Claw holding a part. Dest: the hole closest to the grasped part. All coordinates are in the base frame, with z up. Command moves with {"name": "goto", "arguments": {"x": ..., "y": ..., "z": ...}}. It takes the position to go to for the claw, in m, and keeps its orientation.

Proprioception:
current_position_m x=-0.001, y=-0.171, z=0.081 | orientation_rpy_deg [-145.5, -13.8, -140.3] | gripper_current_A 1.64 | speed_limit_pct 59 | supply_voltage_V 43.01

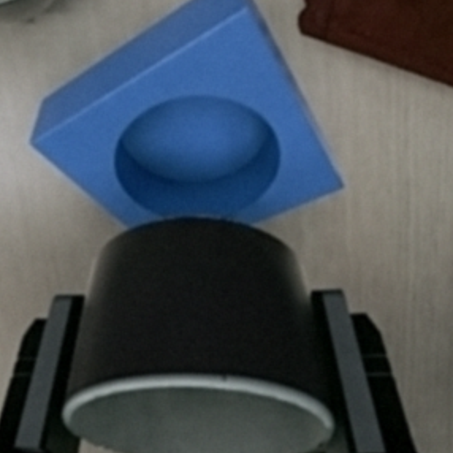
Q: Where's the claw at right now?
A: x=-0.001, y=-0.171, z=0.081
